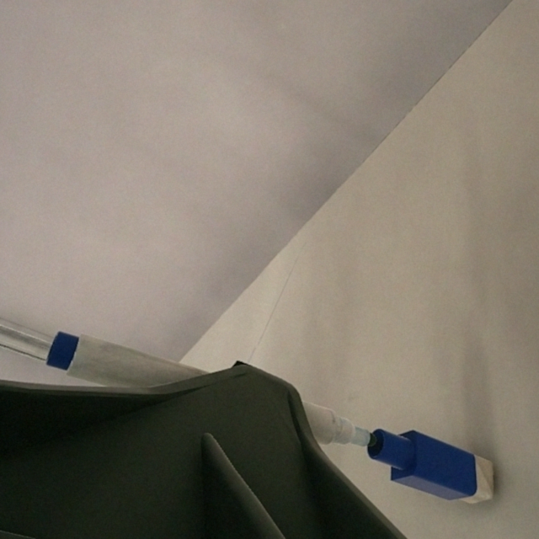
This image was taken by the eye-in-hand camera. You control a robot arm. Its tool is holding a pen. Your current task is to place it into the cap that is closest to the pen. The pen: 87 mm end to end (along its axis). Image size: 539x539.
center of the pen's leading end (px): (374,440)
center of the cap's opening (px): (375,443)
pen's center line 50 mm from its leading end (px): (208,392)
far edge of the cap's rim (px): (368,441)
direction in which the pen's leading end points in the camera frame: [0.86, 0.35, 0.37]
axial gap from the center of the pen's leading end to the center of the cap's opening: 6 mm
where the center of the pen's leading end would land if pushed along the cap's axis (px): (392,447)
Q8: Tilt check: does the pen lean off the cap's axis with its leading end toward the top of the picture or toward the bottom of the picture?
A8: up
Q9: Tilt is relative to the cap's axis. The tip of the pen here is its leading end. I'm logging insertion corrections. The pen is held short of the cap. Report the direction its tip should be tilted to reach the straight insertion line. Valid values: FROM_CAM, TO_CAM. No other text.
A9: TO_CAM
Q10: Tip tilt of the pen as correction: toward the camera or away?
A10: As correction, the tip should be tilted 4.0° toward the camera.
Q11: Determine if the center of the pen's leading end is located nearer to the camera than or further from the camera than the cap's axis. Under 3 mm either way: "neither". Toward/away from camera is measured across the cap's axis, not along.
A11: nearer
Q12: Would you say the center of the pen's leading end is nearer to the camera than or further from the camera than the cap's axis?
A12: nearer
